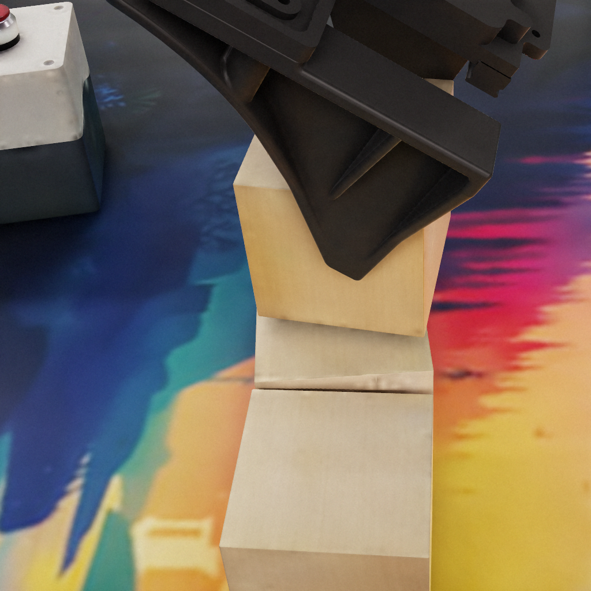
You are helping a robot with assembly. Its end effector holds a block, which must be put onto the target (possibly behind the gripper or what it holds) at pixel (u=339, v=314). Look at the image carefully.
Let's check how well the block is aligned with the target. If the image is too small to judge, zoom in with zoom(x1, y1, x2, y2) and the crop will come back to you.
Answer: zoom(180, 90, 520, 430)
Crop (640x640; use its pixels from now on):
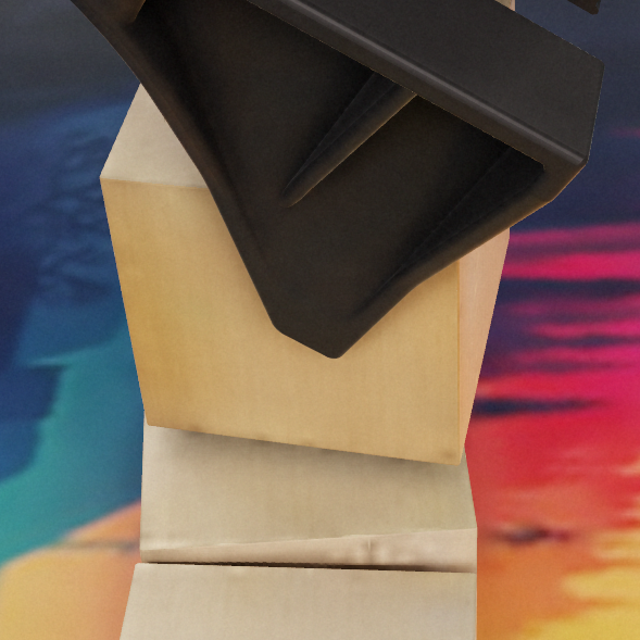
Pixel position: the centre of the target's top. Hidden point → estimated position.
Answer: x=300, y=421
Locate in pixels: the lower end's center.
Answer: x=334, y=328
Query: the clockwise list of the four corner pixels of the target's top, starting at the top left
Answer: x=145, y=329, x=443, y=307, x=479, y=528, x=137, y=550
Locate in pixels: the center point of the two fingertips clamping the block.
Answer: x=340, y=218
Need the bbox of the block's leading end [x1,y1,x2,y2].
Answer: [146, 209, 509, 467]
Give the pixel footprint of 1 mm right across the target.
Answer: 5.5
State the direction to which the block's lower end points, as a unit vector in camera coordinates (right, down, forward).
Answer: [0.10, 0.67, 0.73]
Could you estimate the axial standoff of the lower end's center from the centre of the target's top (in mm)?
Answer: 7.3 mm
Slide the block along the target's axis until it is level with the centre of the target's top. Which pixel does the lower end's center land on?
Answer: x=335, y=358
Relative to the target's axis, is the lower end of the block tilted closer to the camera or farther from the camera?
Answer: farther
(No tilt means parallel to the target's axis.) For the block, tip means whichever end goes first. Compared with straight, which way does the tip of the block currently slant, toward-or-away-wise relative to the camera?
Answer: Away from the camera
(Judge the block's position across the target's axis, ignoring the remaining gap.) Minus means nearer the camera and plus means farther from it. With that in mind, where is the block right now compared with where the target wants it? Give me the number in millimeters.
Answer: +17.1 mm
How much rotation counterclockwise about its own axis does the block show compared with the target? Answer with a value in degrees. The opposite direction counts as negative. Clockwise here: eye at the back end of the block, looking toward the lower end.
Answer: -16
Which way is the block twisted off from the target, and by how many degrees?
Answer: Clockwise, 16°
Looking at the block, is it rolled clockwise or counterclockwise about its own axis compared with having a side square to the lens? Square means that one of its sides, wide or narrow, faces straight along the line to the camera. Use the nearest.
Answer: clockwise
